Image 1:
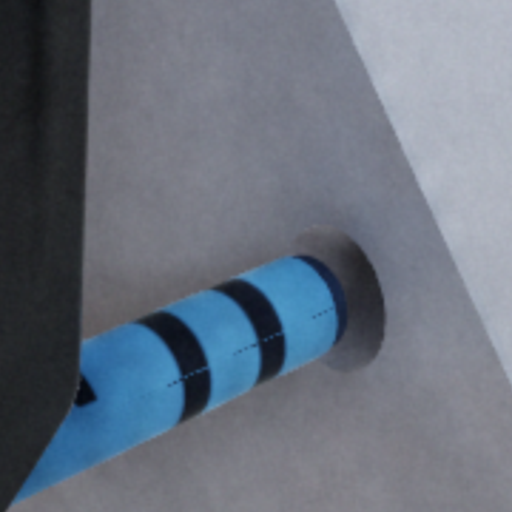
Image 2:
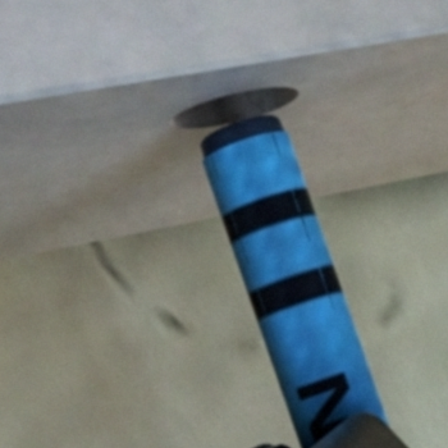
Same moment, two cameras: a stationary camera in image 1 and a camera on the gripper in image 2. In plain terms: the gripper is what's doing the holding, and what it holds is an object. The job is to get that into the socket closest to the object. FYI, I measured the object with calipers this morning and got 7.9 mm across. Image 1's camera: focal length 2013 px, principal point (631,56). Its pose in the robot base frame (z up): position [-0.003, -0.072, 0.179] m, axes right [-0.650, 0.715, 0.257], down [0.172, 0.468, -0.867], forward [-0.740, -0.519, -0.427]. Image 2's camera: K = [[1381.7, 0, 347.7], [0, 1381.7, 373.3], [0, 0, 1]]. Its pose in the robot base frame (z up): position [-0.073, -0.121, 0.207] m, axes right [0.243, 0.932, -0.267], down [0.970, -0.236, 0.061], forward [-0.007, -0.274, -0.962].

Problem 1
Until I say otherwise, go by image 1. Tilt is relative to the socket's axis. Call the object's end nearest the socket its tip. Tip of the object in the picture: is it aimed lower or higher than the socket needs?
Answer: higher
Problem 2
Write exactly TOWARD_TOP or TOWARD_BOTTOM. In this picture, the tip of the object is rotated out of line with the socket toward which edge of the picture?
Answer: TOWARD_TOP
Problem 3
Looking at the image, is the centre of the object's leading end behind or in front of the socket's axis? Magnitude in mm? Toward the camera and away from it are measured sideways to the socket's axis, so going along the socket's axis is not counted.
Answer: 0.4 mm in front
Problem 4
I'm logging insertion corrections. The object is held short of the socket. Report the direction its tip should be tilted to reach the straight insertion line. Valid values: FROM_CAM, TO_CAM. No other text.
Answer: TO_CAM
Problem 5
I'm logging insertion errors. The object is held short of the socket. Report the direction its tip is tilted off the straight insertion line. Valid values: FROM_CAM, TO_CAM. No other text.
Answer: FROM_CAM
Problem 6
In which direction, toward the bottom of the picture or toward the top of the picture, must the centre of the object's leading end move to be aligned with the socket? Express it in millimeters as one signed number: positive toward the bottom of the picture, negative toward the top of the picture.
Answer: 0.4
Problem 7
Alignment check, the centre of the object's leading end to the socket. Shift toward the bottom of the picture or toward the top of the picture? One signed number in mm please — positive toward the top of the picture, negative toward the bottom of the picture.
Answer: -0.4
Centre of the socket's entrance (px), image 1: (333,298)
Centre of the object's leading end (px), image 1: (316,299)
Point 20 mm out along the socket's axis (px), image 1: (110,375)
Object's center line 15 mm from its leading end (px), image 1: (160,370)
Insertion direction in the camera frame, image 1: [0.65, -0.17, 0.74]
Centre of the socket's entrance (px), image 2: (234,108)
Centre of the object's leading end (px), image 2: (238,128)
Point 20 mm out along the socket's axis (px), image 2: (290,330)
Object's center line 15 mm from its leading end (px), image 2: (294,291)
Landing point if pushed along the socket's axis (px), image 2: (233,107)
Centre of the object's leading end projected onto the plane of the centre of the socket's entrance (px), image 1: (335,293)
